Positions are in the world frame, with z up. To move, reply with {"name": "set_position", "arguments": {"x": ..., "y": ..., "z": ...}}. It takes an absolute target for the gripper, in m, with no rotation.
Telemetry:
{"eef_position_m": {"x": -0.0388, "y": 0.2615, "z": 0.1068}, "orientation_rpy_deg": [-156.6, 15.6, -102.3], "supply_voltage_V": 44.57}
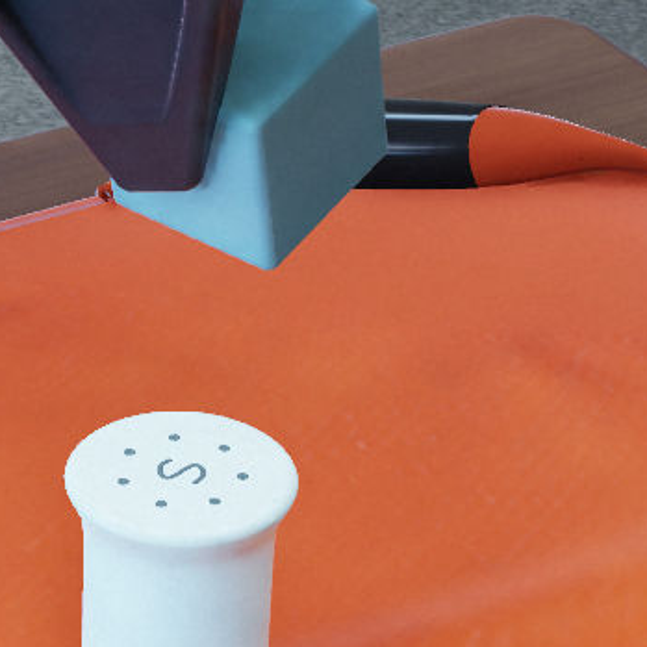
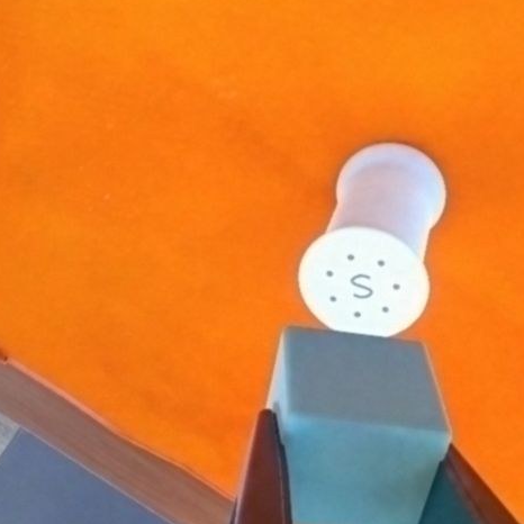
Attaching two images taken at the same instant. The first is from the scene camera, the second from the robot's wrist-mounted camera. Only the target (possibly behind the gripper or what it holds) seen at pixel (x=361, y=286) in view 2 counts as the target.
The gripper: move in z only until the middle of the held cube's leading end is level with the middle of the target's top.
{"name": "set_position", "arguments": {"x": -0.0388, "y": 0.2615, "z": 0.0610}}

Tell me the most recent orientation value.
[-156.6, 15.6, -102.3]
